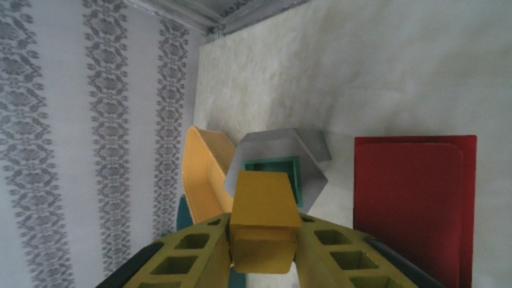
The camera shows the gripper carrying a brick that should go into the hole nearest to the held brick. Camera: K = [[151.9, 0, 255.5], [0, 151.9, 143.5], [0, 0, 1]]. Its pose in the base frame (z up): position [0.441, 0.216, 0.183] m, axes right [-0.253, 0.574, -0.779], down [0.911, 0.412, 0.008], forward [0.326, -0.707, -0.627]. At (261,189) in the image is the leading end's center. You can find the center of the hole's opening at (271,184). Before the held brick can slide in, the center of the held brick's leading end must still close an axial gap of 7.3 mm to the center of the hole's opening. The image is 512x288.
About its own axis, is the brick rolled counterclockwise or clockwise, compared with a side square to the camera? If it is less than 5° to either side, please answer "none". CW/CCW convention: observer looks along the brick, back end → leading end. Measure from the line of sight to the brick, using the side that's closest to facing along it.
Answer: Clockwise
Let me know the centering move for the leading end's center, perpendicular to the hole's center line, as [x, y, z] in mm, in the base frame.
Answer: [-2.2, 4.9, -4.8]
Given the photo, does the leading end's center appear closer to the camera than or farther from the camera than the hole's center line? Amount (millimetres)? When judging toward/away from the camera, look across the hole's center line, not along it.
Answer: Farther, 1.1 mm
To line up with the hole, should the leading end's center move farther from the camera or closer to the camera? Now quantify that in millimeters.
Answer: Closer, 1.1 mm
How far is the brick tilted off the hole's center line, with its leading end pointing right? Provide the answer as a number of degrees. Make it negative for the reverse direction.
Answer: -9
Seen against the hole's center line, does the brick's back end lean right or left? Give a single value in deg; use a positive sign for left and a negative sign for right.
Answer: -9
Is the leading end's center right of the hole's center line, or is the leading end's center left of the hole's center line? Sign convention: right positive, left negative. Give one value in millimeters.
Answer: -7.1
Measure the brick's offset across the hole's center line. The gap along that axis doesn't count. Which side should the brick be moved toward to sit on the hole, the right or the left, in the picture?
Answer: right
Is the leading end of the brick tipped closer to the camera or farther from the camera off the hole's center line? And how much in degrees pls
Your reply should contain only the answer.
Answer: Closer, 8°
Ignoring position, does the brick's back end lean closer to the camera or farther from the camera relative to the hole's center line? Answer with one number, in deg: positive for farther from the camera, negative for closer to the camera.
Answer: 8
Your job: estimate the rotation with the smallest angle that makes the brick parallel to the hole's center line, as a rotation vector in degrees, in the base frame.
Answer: [11, -5, 5]
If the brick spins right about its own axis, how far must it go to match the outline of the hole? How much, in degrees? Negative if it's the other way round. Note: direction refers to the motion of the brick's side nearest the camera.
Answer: -13
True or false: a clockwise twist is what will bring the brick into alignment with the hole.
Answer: False
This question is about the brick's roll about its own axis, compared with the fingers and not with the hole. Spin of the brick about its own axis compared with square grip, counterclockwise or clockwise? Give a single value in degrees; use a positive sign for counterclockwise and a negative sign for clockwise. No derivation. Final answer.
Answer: -5
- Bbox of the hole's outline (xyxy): [244, 160, 298, 205]
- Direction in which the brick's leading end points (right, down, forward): [0.00, -0.45, 0.89]
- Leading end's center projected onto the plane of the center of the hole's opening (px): (262,184)
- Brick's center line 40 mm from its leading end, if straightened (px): (250,241)
